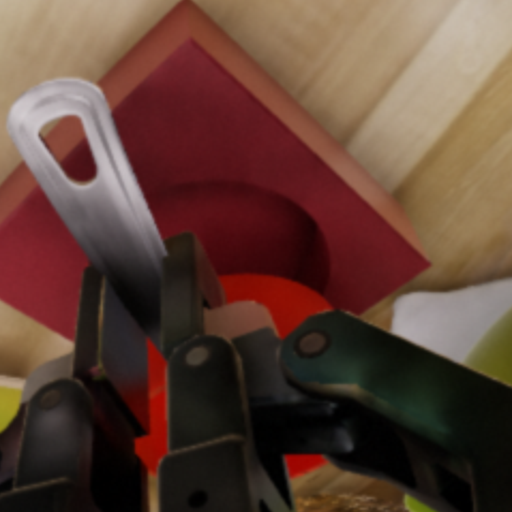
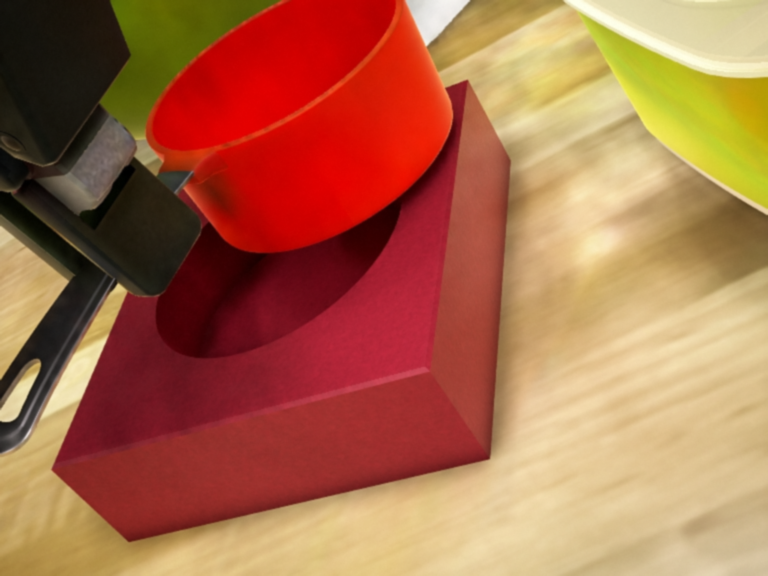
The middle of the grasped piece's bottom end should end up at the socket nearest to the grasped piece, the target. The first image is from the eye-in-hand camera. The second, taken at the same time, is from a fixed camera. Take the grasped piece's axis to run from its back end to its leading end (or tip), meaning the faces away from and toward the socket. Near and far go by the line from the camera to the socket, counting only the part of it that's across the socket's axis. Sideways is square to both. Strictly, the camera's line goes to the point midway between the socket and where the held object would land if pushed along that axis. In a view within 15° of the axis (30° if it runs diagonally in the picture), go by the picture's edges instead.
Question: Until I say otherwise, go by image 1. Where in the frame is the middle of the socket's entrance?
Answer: (209, 281)

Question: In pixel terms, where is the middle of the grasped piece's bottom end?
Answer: (233, 346)

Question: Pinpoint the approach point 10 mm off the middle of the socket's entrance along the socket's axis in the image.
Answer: (212, 305)

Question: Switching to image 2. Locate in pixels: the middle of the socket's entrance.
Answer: (275, 249)

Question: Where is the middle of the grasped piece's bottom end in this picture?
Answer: (334, 166)

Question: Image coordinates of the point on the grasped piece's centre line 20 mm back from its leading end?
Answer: (298, 105)

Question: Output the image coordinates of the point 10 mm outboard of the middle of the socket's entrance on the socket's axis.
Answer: (254, 221)

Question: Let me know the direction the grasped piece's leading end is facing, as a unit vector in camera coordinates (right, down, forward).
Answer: [0.44, 0.71, 0.55]

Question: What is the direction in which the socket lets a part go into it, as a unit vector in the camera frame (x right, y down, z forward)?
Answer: [0.46, 0.68, 0.57]

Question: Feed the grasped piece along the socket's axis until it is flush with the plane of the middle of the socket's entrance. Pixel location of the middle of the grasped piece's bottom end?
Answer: (338, 173)

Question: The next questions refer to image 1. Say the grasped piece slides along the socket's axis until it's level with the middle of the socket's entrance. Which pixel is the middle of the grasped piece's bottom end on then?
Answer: (232, 341)

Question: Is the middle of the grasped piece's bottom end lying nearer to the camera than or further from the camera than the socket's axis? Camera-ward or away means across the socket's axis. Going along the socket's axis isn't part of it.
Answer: further

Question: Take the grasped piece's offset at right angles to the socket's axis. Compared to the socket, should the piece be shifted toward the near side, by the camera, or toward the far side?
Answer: Toward the near side, 28.6 mm.

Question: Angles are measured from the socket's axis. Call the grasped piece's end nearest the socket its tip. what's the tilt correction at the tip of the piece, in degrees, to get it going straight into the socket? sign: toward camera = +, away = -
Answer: -2°

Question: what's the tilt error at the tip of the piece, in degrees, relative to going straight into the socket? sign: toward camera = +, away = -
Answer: +2°

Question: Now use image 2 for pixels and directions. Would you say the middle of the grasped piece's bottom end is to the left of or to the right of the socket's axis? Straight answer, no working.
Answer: right

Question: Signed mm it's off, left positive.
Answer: -25.1 mm
